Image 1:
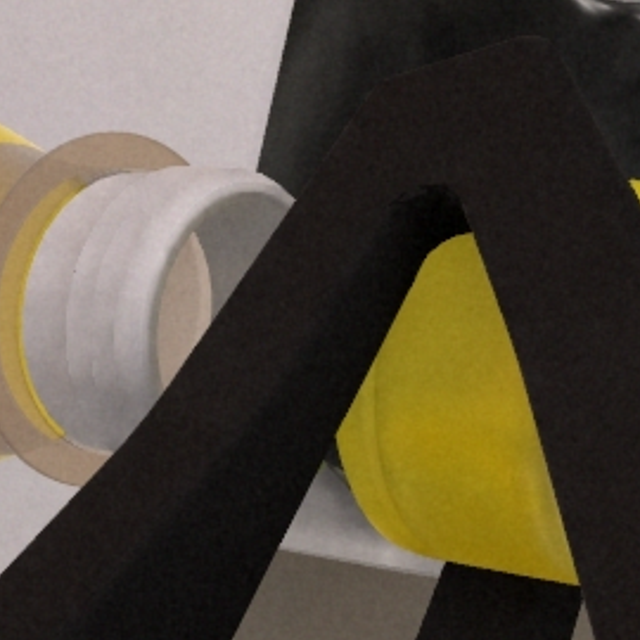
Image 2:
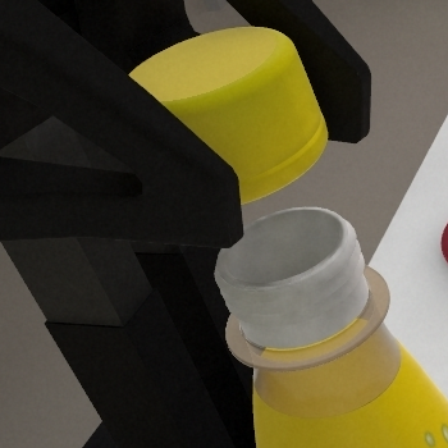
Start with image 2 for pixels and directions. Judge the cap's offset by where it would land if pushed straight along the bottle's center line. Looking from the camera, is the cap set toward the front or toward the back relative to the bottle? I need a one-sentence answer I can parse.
It is set toward the front.
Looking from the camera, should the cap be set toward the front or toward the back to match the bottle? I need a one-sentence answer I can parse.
It should be set toward the back.
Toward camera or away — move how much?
2.1 mm away from the camera.
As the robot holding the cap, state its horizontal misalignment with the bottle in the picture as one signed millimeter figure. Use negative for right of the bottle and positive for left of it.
+1.4 mm
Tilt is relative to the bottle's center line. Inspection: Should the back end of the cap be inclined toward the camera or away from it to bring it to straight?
The back end should be inclined 1.8° toward the camera.
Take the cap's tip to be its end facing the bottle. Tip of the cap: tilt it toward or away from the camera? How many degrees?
Away, 1.8°
